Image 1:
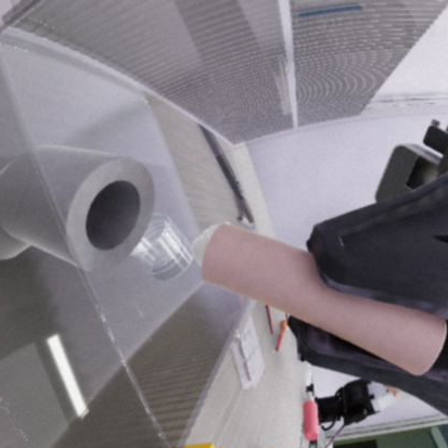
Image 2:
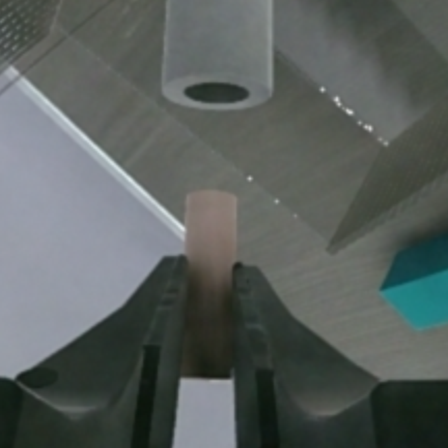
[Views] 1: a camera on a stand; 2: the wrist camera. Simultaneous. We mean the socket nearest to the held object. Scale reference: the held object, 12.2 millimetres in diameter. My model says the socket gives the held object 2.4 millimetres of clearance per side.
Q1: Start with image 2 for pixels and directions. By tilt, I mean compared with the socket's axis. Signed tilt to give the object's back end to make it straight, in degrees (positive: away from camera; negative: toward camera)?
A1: +8°
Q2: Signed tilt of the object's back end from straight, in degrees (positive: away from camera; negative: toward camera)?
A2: -8°
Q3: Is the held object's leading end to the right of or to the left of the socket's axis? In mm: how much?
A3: left, 0.4 mm
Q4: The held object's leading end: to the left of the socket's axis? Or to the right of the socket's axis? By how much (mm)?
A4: left, 0.4 mm
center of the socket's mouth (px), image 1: (114, 215)
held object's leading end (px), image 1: (216, 252)
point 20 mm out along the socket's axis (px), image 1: (185, 242)
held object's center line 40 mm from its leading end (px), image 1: (413, 337)
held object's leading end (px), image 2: (211, 198)
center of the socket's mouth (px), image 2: (216, 93)
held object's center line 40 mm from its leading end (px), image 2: (205, 362)
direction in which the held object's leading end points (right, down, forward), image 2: [0.03, -0.96, 0.28]
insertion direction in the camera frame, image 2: [0.03, -0.99, 0.15]
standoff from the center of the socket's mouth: 27.0 mm
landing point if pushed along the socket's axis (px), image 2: (215, 93)
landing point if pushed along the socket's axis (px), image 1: (115, 213)
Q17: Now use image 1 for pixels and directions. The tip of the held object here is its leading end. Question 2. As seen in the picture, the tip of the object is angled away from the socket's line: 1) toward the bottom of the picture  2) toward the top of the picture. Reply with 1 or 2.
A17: 1
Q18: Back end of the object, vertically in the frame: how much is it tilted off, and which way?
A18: 5°, up
